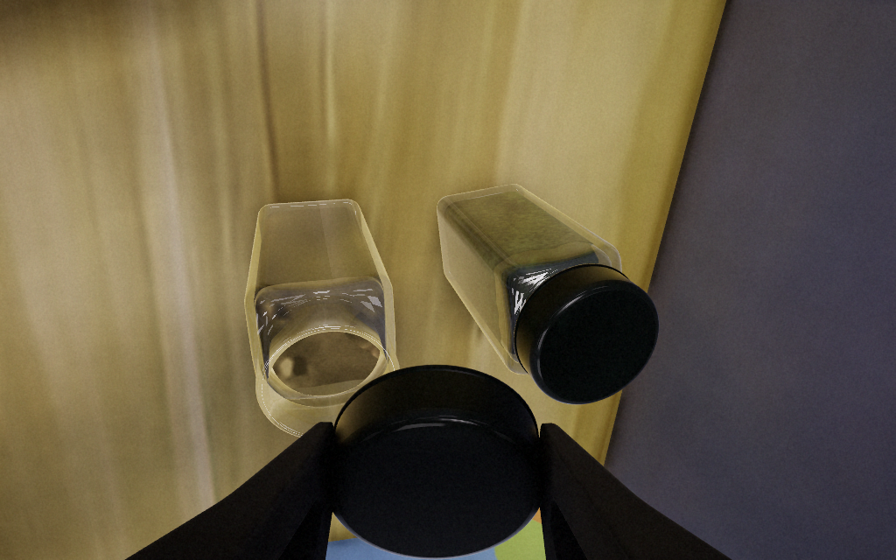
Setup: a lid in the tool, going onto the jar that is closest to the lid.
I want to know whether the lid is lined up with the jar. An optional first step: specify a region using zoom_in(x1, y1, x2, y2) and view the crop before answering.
zoom_in(180, 30, 710, 560)
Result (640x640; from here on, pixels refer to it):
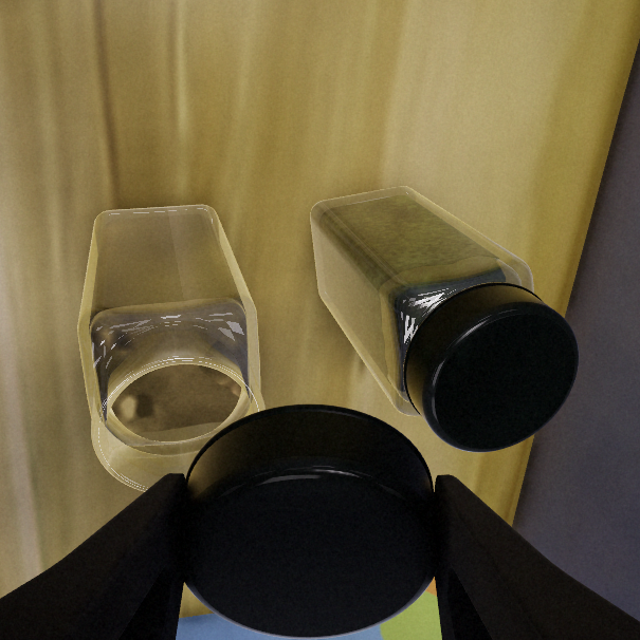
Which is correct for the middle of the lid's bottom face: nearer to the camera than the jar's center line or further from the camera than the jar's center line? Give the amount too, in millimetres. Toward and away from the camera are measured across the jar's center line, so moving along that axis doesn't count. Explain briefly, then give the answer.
Leading end at (309, 498), jar at (181, 429)
Gap along the axis ≈ 34.1 mm
Pushed straight on, it lands at (271, 395)
Its miss has a component of 10.3 px nearer to the camera
Scale that way ≈ 3.75 px/mm
Offset = 10.3 / 3.75 = 2.7 mm
Answer: 2.7 mm nearer
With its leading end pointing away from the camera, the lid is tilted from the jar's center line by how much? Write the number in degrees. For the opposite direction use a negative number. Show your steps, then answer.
Leading end at (309, 498)
10 mm back along its center line: (309, 546)
If it were straight, that would be at (324, 540)
The difference has a component of 2.8 px further from the camera
At about 4.45 px/mm, that's 2.8 / 4.45 = 0.6 mm
Its back end leans asin(0.6 / 10) = 3° that way, so its leading end points nearer to the camera
Answer: -3
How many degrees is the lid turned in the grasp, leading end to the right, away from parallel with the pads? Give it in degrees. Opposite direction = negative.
-1
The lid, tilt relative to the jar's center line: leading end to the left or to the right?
right
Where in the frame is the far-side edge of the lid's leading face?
(324, 577)
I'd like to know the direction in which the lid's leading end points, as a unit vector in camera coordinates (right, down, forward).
[-0.02, -0.51, 0.86]
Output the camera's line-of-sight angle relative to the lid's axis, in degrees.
48
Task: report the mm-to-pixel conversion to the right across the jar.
4.7
